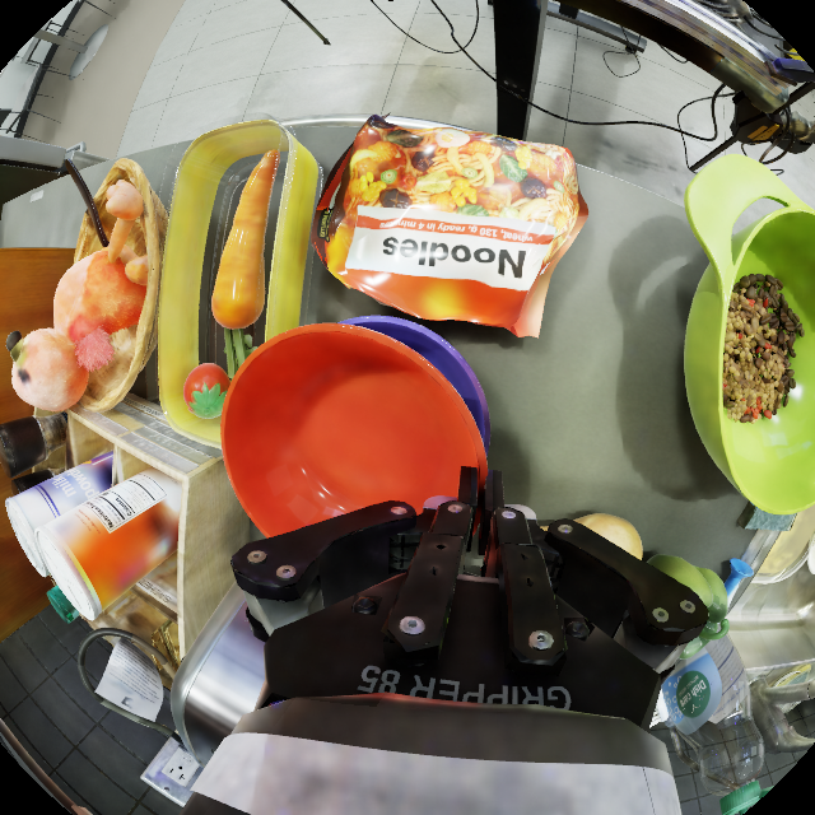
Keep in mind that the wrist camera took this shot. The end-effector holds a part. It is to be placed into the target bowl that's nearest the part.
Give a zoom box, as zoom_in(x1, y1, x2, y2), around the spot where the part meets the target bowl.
zoom_in(170, 240, 530, 600)
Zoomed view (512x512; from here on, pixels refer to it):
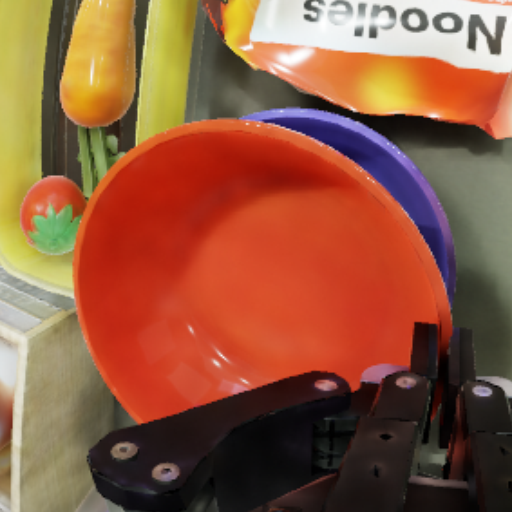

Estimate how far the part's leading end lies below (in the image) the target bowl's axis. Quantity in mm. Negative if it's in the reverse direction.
0.4

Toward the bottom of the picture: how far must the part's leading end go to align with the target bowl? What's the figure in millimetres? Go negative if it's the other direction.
-0.4

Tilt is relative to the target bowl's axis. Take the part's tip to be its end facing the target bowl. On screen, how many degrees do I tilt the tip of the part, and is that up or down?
2.5°, down

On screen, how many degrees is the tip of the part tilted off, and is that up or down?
2.5°, up

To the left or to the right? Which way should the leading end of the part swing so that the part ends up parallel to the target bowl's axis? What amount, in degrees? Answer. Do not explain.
Left, 1.2°
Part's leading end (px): (282, 284)
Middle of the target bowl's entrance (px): (292, 271)
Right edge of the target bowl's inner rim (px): (448, 282)
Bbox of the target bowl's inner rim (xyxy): [161, 117, 447, 403]
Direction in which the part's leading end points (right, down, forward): [0.24, -0.29, 0.93]
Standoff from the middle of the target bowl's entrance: 15.5 mm
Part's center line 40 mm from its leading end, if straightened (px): (245, 322)
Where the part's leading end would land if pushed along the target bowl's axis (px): (293, 272)
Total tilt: 2.8°
